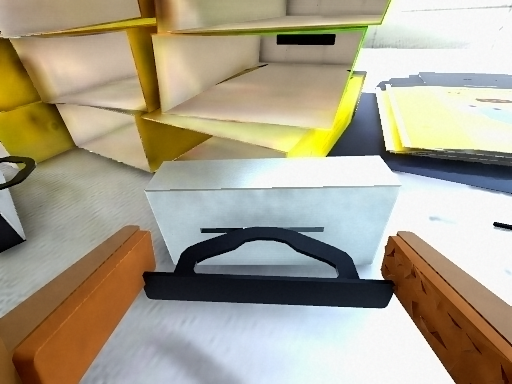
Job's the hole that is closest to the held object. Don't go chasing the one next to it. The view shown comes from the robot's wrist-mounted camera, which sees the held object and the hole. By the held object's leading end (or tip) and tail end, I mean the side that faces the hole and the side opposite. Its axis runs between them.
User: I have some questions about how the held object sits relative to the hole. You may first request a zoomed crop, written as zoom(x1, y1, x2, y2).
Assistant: zoom(140, 60, 440, 360)
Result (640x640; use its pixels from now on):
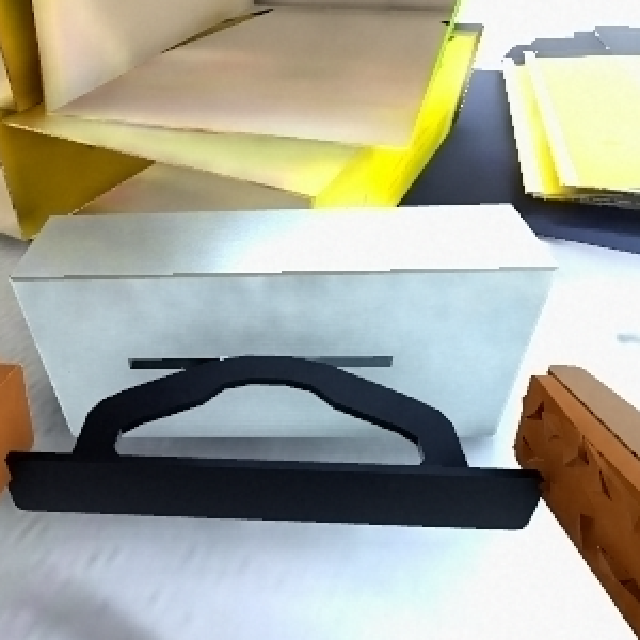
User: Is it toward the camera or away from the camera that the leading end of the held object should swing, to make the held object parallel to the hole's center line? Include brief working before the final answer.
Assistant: Leading end at (268, 359)
20 mm back along its center line: (267, 462)
If it were straight, that would be at (268, 471)
The difference has a component of 7.8 px toward the camera
At about 4.58 px/mm, that's 7.8 / 4.58 = 1.7 mm
Its tail end leans asin(1.7 / 20) = 5° that way, so its leading end points away from the camera
Final answer: toward
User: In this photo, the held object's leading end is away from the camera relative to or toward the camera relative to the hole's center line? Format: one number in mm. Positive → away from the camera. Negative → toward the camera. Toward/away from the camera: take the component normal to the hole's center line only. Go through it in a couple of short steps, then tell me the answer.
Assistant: Leading end at (268, 359), hole at (258, 362)
Gap along the axis ≈ 12.8 mm
Pushed straight in, it lands at (268, 307)
Its miss has a component of 55.3 px toward the camera
Scale that way ≈ 3.92 px/mm
Offset = 55.3 / 3.92 = 14.1 mm
Final answer: -14.1
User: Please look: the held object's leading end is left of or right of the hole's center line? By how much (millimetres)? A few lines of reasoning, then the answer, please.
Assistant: Leading end at (268, 359), hole at (258, 362)
Gap along the axis ≈ 12.8 mm
Pushed straight in, it lands at (268, 307)
Its miss has a component of 9.5 px right
Scale that way ≈ 5.34 px/mm
Offset = 9.5 / 5.34 = 1.8 mm
Final answer: right, 1.8 mm
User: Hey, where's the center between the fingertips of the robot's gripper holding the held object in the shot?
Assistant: (267, 408)
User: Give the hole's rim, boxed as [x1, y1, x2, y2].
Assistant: [127, 356, 392, 369]
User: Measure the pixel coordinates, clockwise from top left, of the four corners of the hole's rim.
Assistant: (127, 359), (392, 356), (391, 366), (130, 369)
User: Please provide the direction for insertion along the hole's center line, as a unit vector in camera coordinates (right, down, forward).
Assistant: [0.03, -0.60, 0.80]
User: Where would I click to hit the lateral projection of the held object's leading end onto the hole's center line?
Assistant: (257, 415)
